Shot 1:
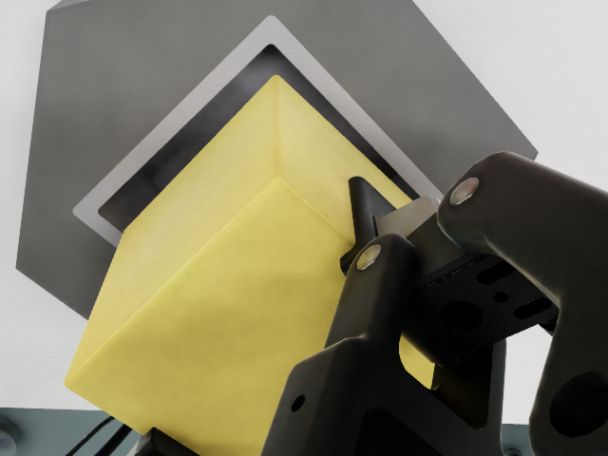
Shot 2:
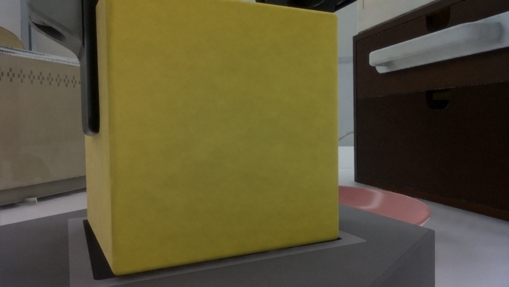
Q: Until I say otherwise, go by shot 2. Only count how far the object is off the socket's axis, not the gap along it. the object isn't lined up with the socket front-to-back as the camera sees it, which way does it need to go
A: back, away from the camera
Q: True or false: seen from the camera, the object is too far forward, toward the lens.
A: True
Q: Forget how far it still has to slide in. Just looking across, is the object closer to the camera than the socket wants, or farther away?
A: closer
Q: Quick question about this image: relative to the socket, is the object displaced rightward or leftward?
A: It's displaced rightward.
